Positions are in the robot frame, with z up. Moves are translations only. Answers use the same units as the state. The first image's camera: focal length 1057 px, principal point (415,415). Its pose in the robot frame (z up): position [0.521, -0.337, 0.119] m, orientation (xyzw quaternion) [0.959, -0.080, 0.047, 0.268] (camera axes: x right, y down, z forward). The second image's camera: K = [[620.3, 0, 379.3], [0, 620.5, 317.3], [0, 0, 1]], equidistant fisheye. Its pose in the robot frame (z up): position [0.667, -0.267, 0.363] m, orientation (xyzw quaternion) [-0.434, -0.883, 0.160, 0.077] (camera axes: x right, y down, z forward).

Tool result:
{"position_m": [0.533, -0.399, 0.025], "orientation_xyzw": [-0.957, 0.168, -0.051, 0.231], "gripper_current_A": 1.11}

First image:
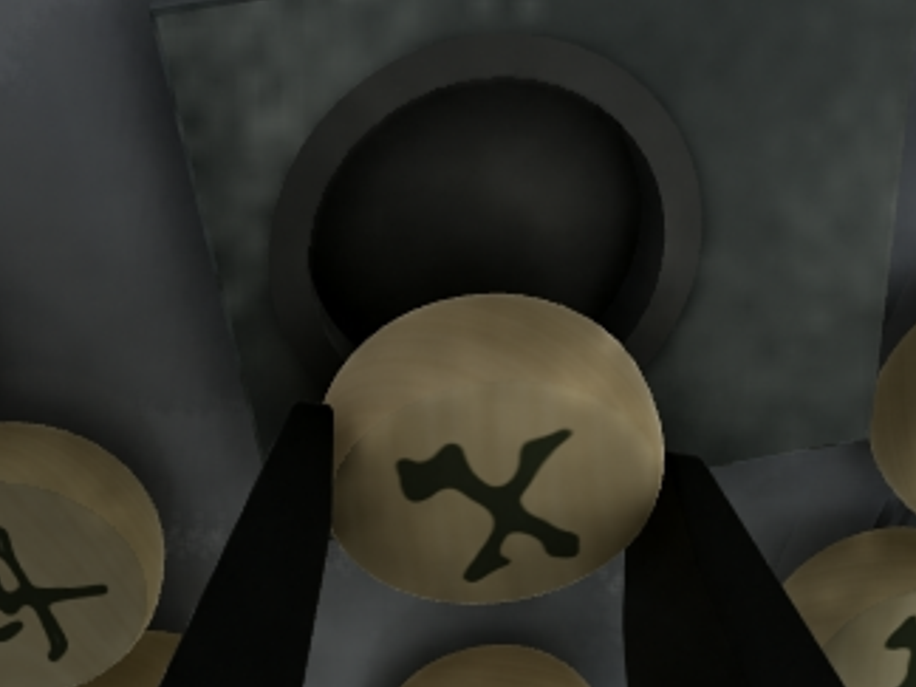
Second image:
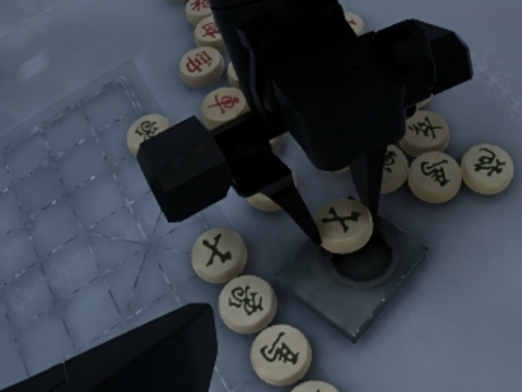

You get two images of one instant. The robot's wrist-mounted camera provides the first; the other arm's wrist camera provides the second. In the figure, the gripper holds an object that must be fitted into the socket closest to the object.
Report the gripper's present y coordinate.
-0.399
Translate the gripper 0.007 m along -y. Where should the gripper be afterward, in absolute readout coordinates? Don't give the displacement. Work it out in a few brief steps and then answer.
Now at [0.533, -0.399, 0.025]
Move by [0.000, -0.007, 0.000]
x: 0.533 + 0.000 = 0.533
y: -0.399 - 0.007 = -0.406
z: 0.025 + 0.000 = 0.025
Final answer: [0.533, -0.406, 0.025]
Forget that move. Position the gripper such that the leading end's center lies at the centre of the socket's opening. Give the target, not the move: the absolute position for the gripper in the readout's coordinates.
[0.536, -0.383, 0.020]
